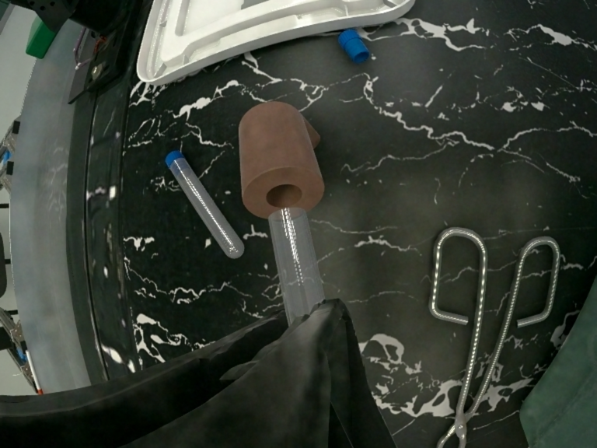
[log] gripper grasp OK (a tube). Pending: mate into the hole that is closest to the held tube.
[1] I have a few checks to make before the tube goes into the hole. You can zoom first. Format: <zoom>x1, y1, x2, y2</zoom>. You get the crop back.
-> <zoom>170, 100, 420, 350</zoom>
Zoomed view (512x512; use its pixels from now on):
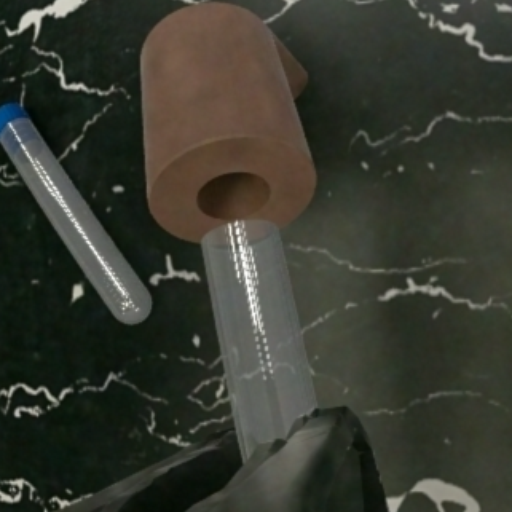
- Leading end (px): (239,236)
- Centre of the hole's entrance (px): (233,196)
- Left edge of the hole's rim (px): (196,203)
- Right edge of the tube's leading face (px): (278,228)
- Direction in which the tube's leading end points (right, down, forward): [-0.20, -0.92, 0.33]
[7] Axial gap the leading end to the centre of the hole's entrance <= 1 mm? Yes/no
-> No
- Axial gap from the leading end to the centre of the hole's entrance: 11.4 mm
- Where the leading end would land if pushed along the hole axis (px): (229,180)
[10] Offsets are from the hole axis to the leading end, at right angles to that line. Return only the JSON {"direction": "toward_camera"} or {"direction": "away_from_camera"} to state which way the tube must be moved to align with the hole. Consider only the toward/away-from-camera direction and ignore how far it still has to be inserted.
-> {"direction": "away_from_camera"}
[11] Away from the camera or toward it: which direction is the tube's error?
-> Toward the camera.
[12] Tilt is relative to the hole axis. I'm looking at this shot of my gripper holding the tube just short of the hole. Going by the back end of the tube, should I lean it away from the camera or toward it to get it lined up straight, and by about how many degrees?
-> Toward the camera, 13°
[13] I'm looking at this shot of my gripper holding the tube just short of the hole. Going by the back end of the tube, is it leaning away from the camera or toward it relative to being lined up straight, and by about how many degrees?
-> Away from the camera, 13°
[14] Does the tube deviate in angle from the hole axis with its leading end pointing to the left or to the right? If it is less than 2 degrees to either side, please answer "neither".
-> neither
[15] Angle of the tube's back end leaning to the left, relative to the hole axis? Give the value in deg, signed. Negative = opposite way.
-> -1
